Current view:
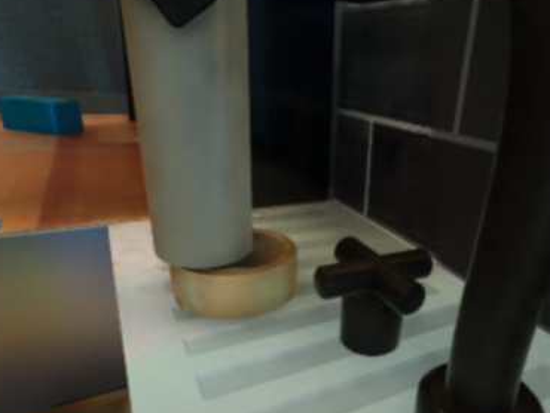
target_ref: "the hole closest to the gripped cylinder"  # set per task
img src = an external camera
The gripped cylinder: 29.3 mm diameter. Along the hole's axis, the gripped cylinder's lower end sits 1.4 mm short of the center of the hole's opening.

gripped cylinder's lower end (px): (205, 248)
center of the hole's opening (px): (235, 248)
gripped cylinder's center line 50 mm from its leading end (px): (192, 78)
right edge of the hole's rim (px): (284, 245)
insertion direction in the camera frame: [-0.07, 0.90, 0.42]
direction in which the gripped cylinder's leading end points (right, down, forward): [-0.09, 0.89, 0.44]
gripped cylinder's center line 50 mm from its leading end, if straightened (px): (189, 77)
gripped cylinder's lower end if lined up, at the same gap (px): (234, 244)
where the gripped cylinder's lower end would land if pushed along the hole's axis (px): (205, 252)
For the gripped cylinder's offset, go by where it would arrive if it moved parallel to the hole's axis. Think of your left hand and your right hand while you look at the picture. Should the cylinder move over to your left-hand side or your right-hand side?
It should move over to the right-hand side.
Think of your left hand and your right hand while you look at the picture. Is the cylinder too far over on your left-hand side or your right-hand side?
It's too far over on the left-hand side.
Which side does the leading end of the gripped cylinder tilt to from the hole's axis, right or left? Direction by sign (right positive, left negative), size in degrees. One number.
-1
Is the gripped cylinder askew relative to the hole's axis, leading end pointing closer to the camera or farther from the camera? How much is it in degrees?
farther, 1 degree
